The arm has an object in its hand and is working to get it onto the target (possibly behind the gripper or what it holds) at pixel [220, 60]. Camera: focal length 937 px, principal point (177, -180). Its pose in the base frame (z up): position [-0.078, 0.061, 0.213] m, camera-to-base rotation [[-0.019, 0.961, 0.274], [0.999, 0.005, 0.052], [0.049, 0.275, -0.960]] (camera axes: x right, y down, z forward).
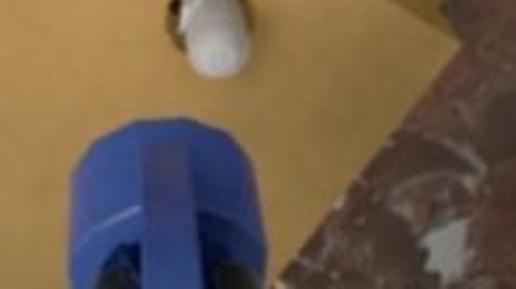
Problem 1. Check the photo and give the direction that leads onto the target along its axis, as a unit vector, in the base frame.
[0.00, 0.00, -1.00]

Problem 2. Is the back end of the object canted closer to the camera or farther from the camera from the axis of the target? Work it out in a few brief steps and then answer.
If it were straight, the object would be seen about 37° from end-on
It's seen about 49° from end-on
Its back end leans 49 - 37 = 12° farther from the camera, so its leading end points closer to the camera
Answer: farther

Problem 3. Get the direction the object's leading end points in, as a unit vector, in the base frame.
[-0.20, -0.02, -0.98]

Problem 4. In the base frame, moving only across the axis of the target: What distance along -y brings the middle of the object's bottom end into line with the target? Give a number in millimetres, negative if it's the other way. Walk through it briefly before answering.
Move right ≈ 9.2 mm, along [-0.12, 0.99, 0.00]
Move farther from the camera ≈ 1.5 mm, along [0.99, 0.12, 0.00]
y: 9.2 × 0.99 + 1.5 × 0.12 = 9.3 mm
Answer: -9.3

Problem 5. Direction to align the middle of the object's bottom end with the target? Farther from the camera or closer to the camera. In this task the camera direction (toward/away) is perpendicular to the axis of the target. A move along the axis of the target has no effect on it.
farther
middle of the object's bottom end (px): (162, 181)
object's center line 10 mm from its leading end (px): (167, 256)
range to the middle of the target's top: 14.1 cm
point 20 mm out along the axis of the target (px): (235, 144)
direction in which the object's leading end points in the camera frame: [-0.06, -0.47, 0.88]
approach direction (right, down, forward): [-0.05, -0.27, 0.96]
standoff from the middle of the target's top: 27.5 mm
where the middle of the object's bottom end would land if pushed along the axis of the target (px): (156, 59)
